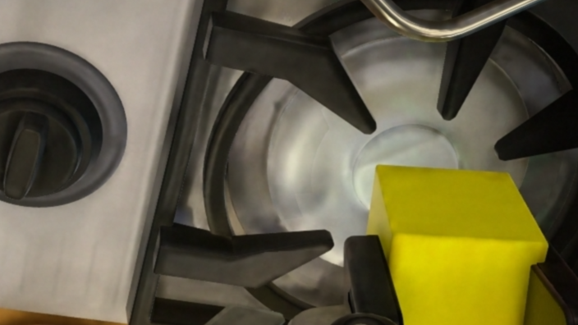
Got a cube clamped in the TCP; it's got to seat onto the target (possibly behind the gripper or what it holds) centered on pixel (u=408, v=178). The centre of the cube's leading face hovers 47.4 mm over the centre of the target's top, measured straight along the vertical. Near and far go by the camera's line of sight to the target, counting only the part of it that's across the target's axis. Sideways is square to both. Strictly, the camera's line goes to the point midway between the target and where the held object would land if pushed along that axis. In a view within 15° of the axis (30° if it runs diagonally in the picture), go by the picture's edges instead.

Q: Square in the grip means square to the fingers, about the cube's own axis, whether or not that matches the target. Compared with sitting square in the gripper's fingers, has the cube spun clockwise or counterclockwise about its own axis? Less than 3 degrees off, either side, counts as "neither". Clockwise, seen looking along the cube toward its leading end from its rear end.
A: Clockwise

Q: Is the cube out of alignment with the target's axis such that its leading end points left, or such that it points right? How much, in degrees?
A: Right, 4 degrees

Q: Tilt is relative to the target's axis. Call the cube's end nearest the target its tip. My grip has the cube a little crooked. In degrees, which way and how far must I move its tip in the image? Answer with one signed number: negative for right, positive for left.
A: 4°

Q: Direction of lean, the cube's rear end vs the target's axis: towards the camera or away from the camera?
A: Towards

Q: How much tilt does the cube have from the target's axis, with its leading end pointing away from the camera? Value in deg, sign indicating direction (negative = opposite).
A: 6

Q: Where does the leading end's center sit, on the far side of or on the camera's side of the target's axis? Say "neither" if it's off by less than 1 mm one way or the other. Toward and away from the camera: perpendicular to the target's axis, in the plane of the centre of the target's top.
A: Camera's side

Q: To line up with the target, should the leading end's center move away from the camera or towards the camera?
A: Away

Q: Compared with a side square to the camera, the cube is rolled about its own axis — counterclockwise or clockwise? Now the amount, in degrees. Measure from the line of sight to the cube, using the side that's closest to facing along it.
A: Clockwise, 24 degrees

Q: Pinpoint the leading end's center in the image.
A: (432, 225)

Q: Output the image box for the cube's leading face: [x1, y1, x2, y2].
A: [359, 163, 509, 282]

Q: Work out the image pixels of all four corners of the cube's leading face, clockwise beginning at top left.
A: (375, 163), (509, 171), (484, 282), (359, 275)

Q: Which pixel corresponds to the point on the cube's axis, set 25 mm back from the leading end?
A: (454, 291)

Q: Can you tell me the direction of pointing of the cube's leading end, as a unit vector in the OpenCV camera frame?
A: [0.00, -0.43, 0.90]

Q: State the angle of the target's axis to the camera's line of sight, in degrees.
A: 35 degrees

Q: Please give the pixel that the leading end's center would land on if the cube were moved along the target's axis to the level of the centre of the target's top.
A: (383, 128)

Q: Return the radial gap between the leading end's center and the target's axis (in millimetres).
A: 18.6 mm
